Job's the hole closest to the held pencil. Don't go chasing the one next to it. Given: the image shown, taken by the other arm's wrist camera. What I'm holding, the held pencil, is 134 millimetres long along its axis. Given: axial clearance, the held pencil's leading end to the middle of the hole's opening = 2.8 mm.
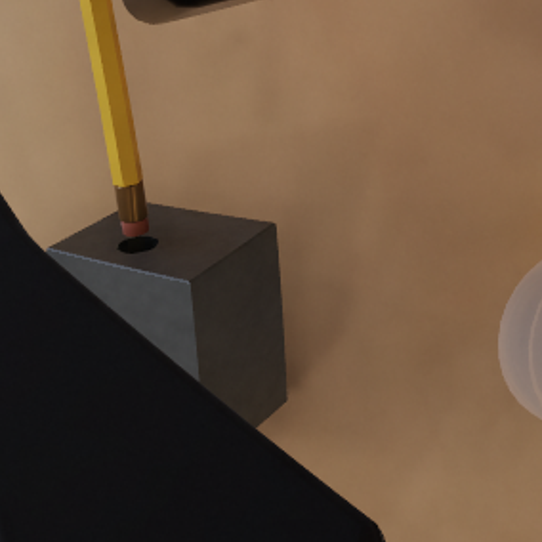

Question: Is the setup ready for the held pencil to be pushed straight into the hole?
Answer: Not yet. Shift the held pencil 2 mm toward the camera. Then push it straight in.
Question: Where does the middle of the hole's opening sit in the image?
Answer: (137, 244)
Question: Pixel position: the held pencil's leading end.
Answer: (136, 231)
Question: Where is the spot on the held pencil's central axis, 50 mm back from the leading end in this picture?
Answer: (103, 45)
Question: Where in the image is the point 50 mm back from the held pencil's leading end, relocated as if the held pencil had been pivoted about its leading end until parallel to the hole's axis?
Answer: (111, 44)
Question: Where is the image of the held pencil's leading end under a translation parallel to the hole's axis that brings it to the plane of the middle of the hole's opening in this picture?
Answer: (137, 241)
